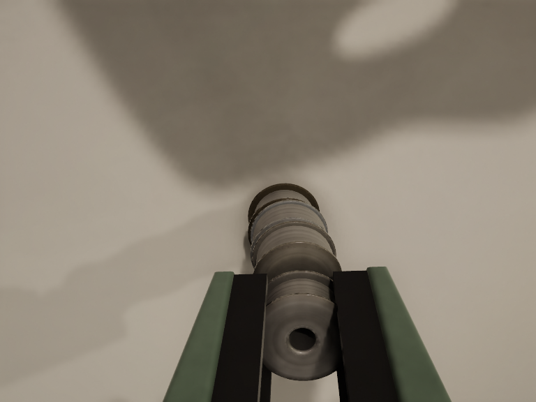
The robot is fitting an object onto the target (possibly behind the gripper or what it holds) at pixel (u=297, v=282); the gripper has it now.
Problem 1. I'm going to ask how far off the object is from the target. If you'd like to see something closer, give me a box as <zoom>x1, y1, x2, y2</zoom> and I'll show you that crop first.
<zoom>200, 210, 370, 380</zoom>
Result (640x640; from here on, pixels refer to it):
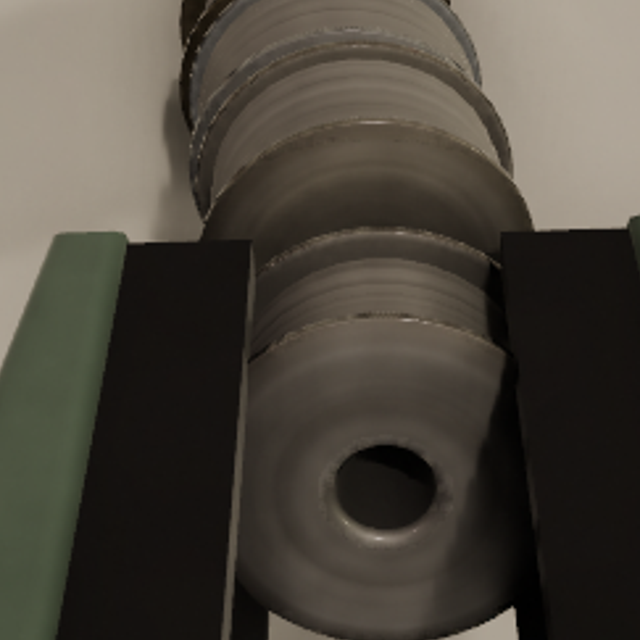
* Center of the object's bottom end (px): (382, 378)
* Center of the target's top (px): (368, 274)
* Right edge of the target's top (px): (540, 250)
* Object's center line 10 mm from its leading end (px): (385, 474)
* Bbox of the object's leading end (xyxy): [207, 222, 559, 525]
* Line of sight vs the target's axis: 36°
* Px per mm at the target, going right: 15.6
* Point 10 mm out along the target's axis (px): (382, 373)
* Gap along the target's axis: 6 mm
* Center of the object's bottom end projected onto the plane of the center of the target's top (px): (374, 322)
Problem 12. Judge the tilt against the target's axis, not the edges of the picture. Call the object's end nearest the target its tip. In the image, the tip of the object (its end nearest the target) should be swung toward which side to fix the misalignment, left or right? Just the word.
left
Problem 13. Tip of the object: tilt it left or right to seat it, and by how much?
Left by 4°
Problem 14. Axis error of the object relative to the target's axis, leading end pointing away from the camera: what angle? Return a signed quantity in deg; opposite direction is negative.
7
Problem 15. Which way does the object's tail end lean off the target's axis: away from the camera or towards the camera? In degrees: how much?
Towards, 7°
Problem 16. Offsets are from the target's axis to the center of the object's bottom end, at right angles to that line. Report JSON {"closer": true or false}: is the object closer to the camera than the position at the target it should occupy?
{"closer": false}
